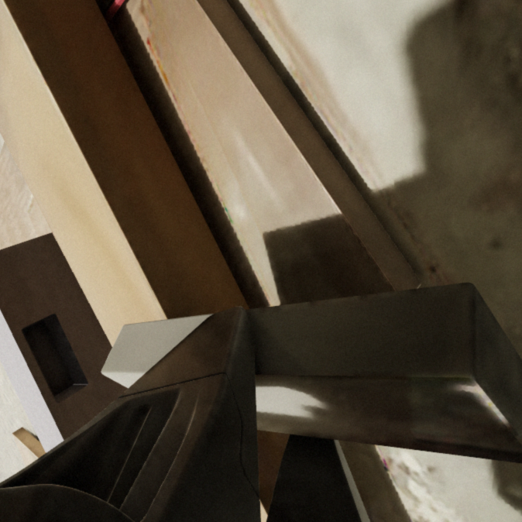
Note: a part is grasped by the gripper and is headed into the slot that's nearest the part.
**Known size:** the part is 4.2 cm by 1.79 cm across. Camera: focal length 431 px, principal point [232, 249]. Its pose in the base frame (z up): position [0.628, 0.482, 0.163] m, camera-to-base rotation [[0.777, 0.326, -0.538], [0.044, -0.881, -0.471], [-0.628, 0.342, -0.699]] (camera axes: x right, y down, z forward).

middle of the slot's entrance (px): [56, 357]
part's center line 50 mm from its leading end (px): [264, 376]
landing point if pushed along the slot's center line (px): [53, 377]
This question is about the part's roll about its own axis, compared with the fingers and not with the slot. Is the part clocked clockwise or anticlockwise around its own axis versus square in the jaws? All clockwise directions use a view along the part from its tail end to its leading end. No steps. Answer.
anticlockwise
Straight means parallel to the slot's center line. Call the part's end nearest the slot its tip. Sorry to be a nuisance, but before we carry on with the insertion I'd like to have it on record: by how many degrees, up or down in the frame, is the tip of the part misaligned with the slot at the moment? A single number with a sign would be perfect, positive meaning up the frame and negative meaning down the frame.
+1.5°
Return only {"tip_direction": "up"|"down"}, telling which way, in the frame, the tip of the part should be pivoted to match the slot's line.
{"tip_direction": "down"}
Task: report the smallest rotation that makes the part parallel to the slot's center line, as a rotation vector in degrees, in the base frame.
[1, -2, 3]
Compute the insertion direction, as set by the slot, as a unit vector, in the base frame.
[-0.83, -0.56, 0.00]
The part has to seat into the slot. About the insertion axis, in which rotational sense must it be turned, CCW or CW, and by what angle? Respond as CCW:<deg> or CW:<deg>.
CW:34.4
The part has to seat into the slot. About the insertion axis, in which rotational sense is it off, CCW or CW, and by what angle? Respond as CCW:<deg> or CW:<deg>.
CCW:34.4
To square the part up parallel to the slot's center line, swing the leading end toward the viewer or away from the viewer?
away
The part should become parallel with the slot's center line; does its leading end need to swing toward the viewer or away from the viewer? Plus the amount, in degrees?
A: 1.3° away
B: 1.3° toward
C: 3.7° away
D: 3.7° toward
C
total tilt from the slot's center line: 4.0°
